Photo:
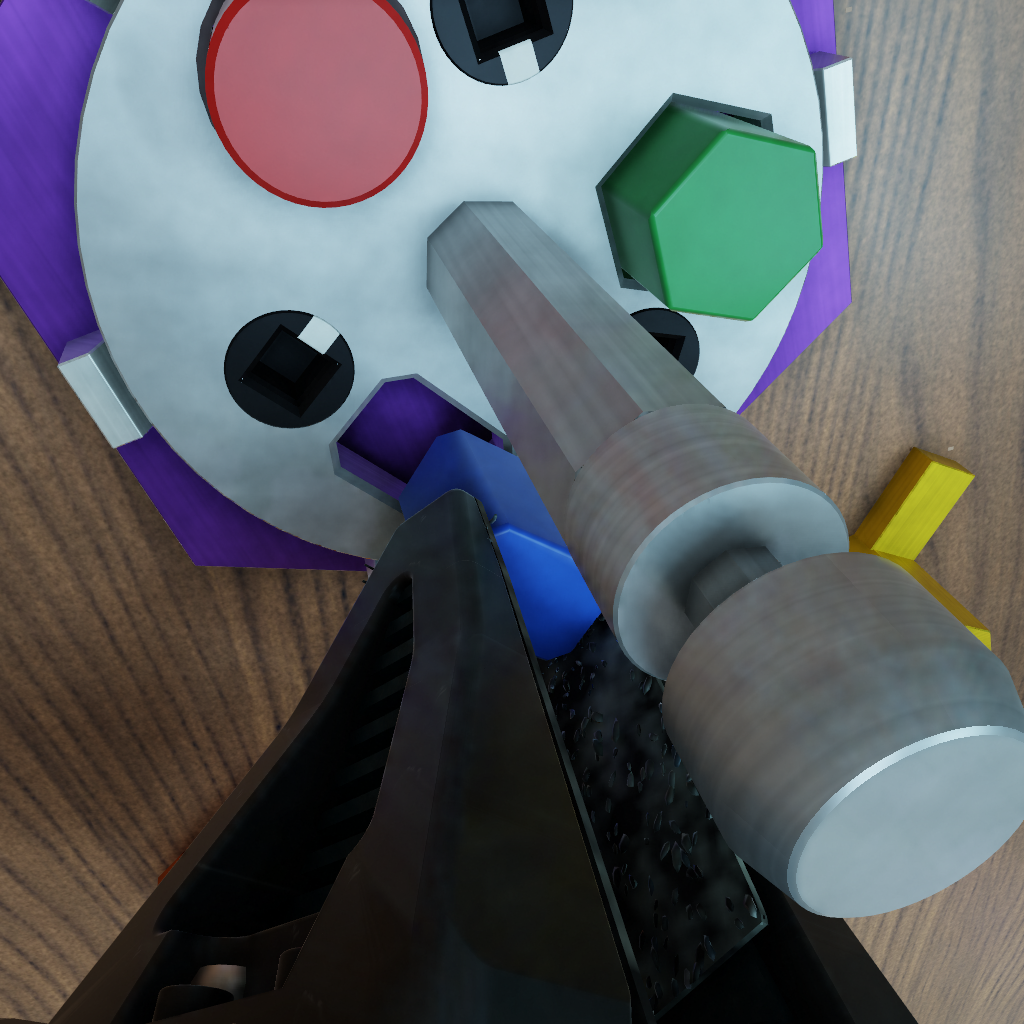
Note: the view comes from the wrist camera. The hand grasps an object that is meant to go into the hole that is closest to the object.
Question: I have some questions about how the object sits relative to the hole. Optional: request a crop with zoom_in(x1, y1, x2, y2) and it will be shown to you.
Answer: zoom_in(220, 220, 670, 670)
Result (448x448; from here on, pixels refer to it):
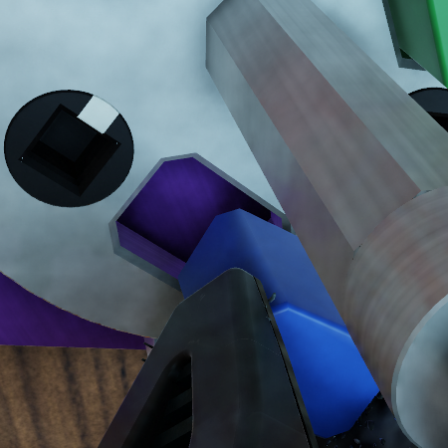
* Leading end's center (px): x=257, y=271
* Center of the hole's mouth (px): x=203, y=235
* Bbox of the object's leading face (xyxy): [167, 198, 343, 336]
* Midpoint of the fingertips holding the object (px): x=292, y=336
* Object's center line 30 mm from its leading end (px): x=305, y=370
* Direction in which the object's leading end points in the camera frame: [-0.27, -0.51, 0.82]
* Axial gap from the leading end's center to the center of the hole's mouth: 3 mm
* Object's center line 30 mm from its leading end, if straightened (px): x=302, y=374
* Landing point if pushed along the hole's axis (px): x=253, y=262
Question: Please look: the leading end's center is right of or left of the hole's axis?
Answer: Right
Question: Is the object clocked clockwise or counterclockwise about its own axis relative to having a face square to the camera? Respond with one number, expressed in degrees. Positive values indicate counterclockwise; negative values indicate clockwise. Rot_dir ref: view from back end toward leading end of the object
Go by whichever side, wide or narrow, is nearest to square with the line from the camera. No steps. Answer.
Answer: +35
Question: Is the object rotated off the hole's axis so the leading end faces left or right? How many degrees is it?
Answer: Left, 1°
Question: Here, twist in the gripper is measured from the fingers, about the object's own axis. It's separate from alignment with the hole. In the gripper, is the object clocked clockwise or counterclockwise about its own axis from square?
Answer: Counterclockwise
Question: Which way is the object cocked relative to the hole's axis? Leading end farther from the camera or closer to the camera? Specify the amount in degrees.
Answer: Farther, 1°
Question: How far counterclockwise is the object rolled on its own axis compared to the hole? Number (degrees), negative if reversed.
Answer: +8
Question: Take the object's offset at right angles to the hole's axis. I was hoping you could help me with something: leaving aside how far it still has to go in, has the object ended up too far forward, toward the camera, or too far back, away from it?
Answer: back
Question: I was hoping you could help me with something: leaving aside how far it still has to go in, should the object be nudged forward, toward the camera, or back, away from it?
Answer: forward
